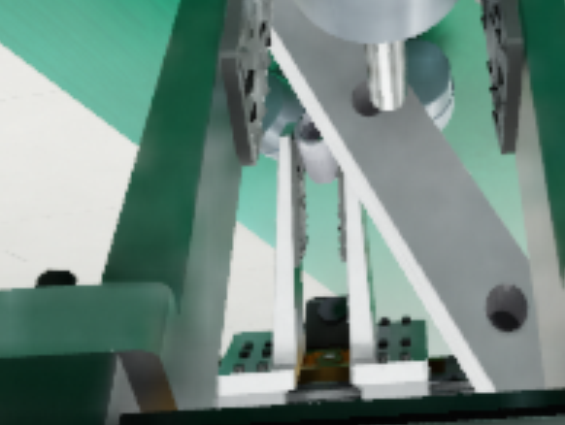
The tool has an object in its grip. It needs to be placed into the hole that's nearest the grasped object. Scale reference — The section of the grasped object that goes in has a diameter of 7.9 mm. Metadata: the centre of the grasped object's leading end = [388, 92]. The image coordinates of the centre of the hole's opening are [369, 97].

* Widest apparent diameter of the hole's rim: 39 px
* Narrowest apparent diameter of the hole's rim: 36 px
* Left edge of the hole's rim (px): [351, 101]
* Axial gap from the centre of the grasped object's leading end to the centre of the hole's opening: 15.0 mm
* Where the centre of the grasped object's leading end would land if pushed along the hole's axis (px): [391, 118]
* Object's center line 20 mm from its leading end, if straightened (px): [383, 53]
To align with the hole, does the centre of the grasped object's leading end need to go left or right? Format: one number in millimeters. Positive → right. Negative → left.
-4.2
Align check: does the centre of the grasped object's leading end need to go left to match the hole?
Yes
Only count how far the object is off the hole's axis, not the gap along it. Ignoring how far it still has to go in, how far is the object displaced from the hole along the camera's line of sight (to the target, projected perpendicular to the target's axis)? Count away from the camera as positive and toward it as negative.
-5.6 mm
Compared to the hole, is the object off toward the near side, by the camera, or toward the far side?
Toward the near side, 5.6 mm.
